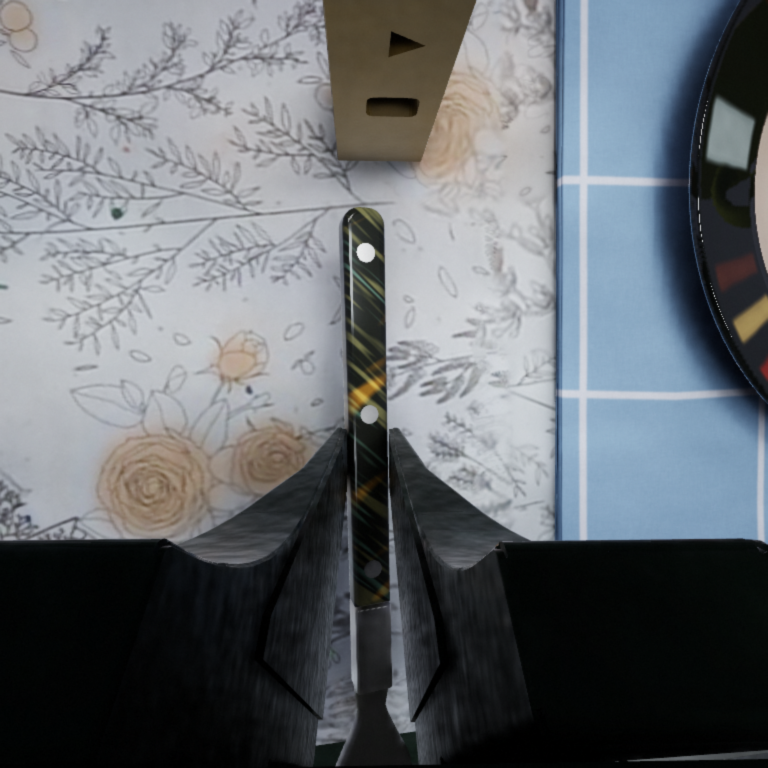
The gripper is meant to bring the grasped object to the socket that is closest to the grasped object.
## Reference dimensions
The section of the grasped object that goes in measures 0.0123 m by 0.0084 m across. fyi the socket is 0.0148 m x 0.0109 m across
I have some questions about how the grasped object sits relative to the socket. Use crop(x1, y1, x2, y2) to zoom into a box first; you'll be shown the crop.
crop(210, 70, 570, 430)
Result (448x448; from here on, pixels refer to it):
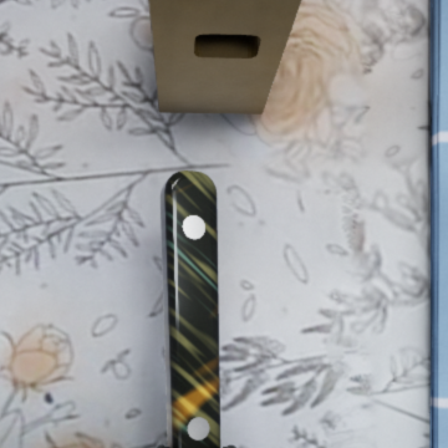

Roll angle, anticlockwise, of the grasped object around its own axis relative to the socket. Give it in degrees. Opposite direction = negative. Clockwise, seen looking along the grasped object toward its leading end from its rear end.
-14

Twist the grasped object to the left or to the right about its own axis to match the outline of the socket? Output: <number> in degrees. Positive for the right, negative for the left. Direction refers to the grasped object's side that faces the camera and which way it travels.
-14

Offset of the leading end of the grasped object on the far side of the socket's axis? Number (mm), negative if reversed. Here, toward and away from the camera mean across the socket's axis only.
0

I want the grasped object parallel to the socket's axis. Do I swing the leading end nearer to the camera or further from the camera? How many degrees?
0 degrees

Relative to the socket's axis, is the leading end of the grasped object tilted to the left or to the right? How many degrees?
Left, 1 degree

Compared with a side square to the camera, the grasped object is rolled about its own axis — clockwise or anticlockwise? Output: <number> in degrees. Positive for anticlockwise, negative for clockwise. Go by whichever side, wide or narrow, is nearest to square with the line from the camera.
-15
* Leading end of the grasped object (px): (187, 173)
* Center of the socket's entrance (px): (226, 46)
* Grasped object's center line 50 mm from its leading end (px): (193, 388)
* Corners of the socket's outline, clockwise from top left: (195, 33), (262, 35), (256, 58), (194, 57)
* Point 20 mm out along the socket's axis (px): (227, 136)
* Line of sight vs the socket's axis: 65 degrees
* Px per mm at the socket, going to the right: 4.4
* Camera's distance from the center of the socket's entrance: 16.0 cm
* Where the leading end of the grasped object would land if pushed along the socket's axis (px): (186, 47)
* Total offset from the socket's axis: 9 mm
